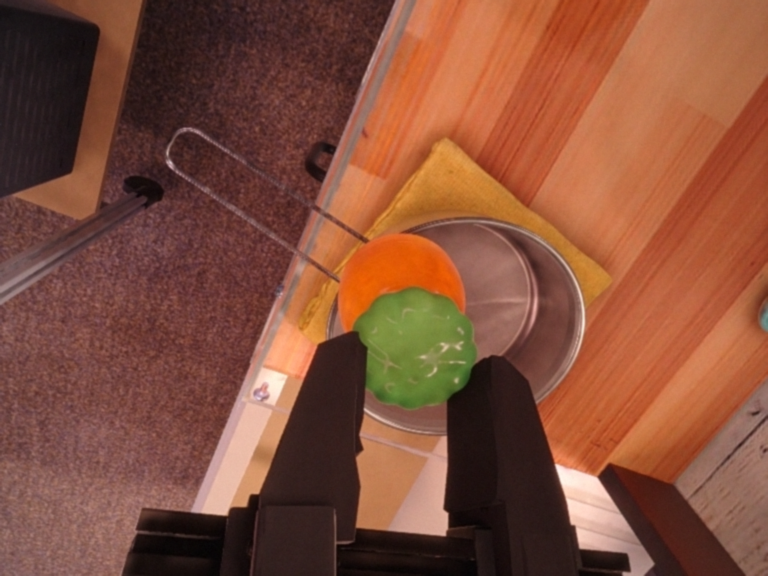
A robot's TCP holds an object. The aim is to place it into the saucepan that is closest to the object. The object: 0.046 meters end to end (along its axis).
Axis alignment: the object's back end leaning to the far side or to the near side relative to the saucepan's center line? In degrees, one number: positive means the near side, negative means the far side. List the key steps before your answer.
Leading end at (399, 291)
30 mm back along its center line: (408, 336)
If it were straight, that would be at (411, 340)
The difference has a component of 5.0 px to the near side
At about 3.4 px/mm, that's 5.0 / 3.4 = 1.5 mm
Its back end leans asin(1.5 / 30) = 3° that way, so its leading end points to the far side
=> 3

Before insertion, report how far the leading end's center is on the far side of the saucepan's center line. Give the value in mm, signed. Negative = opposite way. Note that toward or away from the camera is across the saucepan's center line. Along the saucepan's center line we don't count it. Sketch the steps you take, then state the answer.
Leading end at (399, 291), saucepan at (456, 340)
Gap along the axis ≈ 18.2 mm
Pushed straight in, it lands at (393, 269)
Its miss has a component of 87.1 px to the near side
Scale that way ≈ 2.44 px/mm
Offset = 87.1 / 2.44 = 35.7 mm
=> -35.7

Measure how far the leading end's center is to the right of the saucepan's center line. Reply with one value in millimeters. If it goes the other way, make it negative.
-13.0
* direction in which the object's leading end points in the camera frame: [-0.05, -0.37, 0.93]
